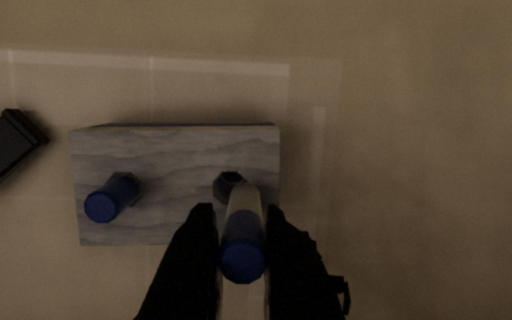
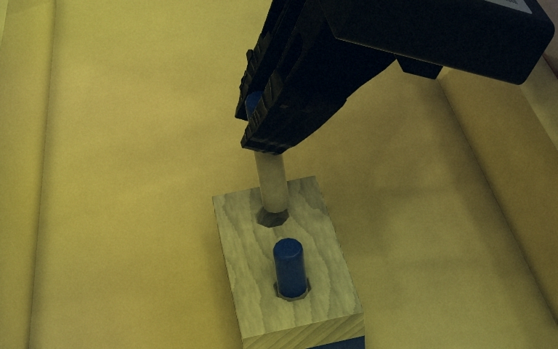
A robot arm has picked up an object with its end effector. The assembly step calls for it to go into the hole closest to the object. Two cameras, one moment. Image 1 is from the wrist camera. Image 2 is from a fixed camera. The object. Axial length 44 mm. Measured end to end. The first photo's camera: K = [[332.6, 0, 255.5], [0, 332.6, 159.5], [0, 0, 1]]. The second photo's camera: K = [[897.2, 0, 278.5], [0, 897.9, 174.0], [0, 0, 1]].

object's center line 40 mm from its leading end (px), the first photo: x=243, y=253
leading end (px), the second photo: x=276, y=204
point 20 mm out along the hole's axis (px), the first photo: x=227, y=210

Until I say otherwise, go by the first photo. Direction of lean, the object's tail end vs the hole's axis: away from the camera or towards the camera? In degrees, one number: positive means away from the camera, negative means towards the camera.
-1.3
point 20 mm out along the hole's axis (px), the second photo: x=265, y=169

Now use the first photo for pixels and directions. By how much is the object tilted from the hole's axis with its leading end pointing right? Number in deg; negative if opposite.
+0.6

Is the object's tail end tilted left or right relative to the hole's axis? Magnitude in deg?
left, 0.6°
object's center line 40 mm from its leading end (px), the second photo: x=260, y=108
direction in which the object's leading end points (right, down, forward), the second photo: [0.11, 0.73, 0.67]
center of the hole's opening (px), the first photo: x=230, y=188

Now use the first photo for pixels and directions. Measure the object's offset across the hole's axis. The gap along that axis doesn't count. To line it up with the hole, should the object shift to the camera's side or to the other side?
the camera's side

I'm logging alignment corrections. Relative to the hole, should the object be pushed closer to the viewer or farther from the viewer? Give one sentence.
It should be pushed closer to the viewer.
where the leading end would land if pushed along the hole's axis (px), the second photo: x=276, y=204
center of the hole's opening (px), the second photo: x=272, y=214
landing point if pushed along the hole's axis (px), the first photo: x=245, y=195
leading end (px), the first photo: x=245, y=195
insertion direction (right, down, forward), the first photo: [-0.03, -0.19, 0.98]
